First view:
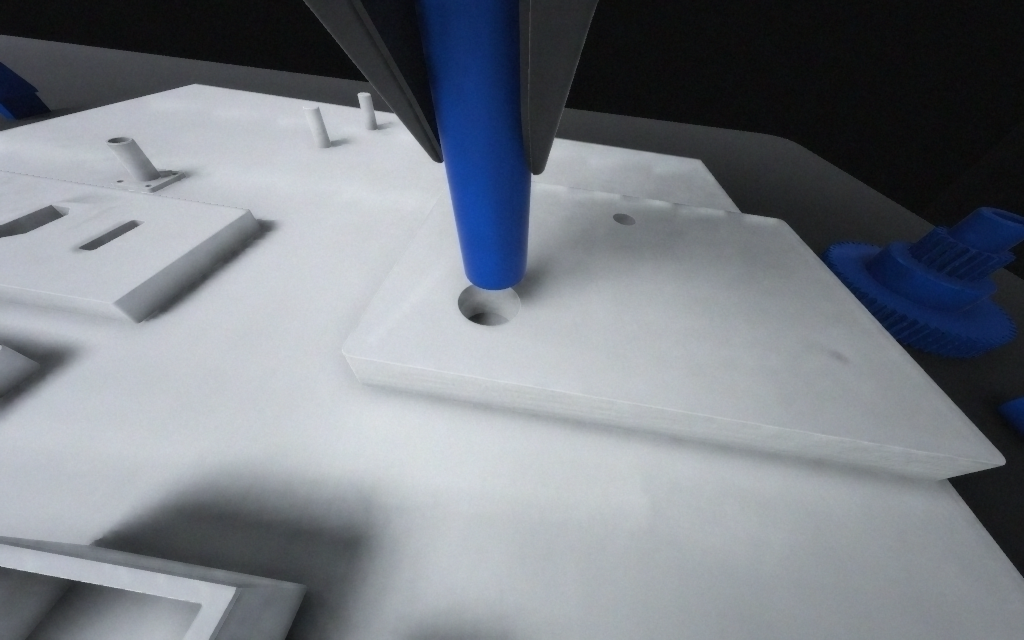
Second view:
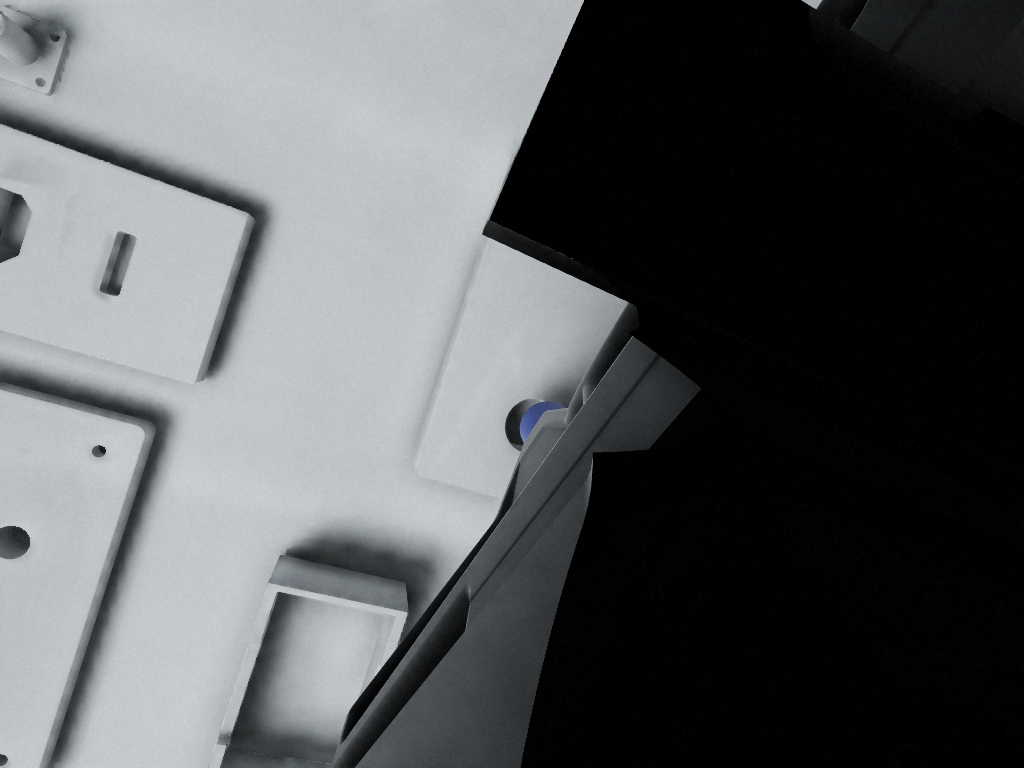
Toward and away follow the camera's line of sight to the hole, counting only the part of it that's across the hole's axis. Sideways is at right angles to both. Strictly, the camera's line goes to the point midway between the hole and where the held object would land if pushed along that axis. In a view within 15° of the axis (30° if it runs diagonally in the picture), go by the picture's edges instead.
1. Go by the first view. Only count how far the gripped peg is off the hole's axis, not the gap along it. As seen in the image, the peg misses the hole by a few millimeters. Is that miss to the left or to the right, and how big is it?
To the right, 1 mm

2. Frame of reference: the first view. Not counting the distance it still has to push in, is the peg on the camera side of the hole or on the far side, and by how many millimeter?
On the far side, 2 mm.

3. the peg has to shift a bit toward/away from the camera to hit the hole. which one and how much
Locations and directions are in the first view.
toward, 2 mm

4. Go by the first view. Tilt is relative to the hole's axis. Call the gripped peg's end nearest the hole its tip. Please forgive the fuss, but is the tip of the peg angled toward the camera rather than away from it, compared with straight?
No

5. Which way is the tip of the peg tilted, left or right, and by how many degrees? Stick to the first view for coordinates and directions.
Right, 6 degrees

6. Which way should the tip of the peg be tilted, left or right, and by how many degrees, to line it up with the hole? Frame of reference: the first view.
Left, 6 degrees

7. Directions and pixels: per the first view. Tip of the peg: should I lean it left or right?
Left.
